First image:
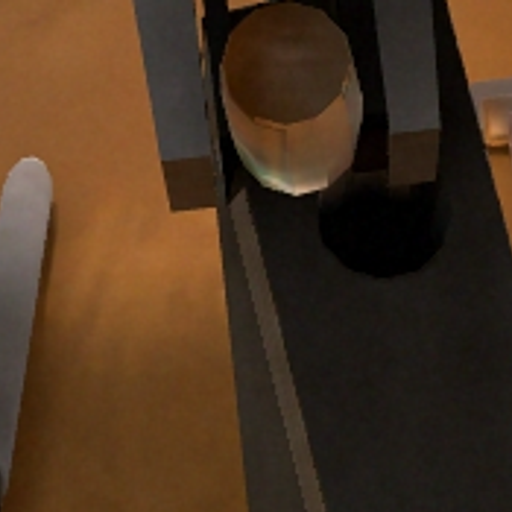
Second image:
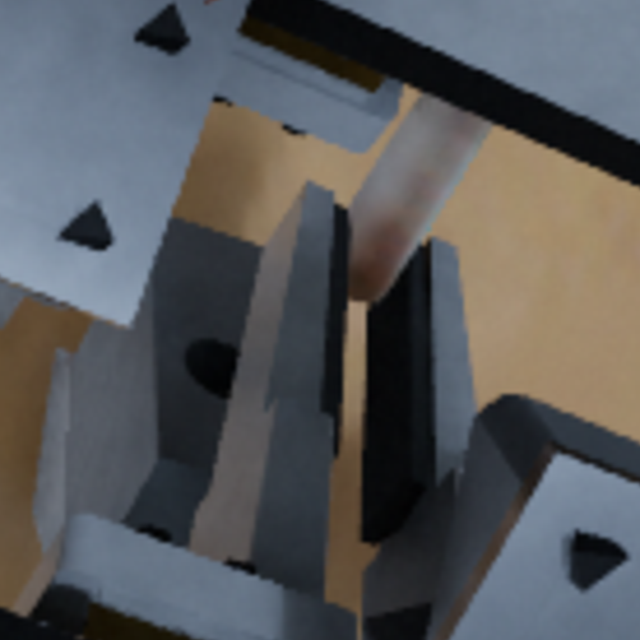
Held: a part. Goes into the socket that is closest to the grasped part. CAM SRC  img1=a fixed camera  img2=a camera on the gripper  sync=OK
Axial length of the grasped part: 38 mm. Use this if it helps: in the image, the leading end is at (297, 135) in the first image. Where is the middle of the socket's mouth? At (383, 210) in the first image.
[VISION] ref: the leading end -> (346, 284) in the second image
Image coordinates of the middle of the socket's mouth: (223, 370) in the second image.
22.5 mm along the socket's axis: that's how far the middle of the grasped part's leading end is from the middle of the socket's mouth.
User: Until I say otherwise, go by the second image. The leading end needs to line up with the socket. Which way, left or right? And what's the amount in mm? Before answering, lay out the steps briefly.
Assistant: Leading end at (346, 284), socket at (223, 370)
Gap along the axis ≈ 22.5 mm
Pushed straight in, it lands at (275, 400)
Its miss has a component of 59.9 px right
Scale that way ≈ 7.02 px/mm
Offset = 59.9 / 7.02 = 8.5 mm
=> 8.5 mm left

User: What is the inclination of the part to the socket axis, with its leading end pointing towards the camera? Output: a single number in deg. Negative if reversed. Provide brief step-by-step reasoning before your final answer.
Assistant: Leading end at (346, 284)
20 mm back along its center line: (422, 165)
If it were straight, that would be at (417, 169)
The difference has a component of 7.7 px away from the camera
At about 3.2 px/mm, that's 7.7 / 3.2 = 2.4 mm
Its rear end leans asin(2.4 / 20) = 7° that way, so its leading end points towards the camera
=> 7

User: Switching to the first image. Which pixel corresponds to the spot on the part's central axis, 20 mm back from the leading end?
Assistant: (292, 100)

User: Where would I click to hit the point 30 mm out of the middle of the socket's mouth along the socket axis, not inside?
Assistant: (401, 129)

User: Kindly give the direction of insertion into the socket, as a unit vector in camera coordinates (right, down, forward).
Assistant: [-0.02, 0.13, 0.99]

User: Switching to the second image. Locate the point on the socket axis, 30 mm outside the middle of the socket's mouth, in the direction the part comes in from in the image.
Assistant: (316, 209)

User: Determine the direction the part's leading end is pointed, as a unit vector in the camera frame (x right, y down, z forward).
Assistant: [-0.51, 0.81, 0.29]

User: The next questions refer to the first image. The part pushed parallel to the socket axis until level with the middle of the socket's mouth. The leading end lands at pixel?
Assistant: (293, 195)

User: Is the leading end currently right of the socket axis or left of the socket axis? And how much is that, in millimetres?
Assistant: 8.4 mm left

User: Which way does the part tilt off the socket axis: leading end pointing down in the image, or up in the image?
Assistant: up

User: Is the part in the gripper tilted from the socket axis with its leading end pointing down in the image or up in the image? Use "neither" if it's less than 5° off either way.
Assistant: up
